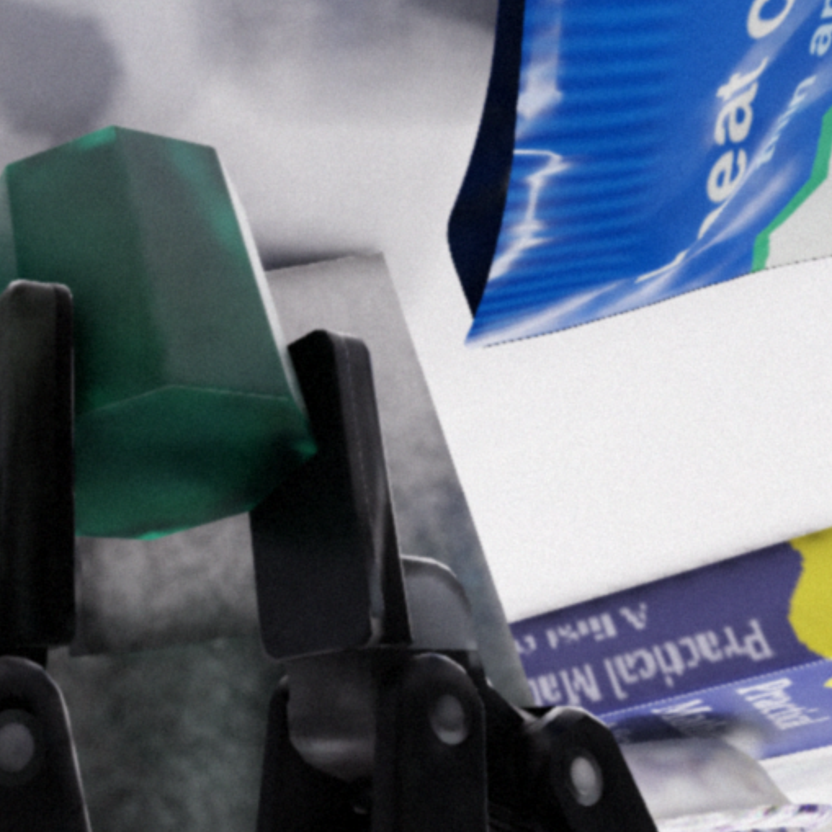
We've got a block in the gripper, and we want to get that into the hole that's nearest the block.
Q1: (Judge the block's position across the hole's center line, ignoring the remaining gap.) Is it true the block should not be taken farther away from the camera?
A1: Yes
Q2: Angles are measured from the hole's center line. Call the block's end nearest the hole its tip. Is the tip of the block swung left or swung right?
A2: It's swung right.
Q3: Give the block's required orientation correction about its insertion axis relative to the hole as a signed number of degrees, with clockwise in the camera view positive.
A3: 3°
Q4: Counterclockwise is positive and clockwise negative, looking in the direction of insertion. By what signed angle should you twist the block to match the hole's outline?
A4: -3°
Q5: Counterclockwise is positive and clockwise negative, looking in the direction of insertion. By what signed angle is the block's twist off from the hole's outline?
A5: +3°
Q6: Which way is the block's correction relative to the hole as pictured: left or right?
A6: Left
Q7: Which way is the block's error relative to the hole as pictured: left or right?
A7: Right
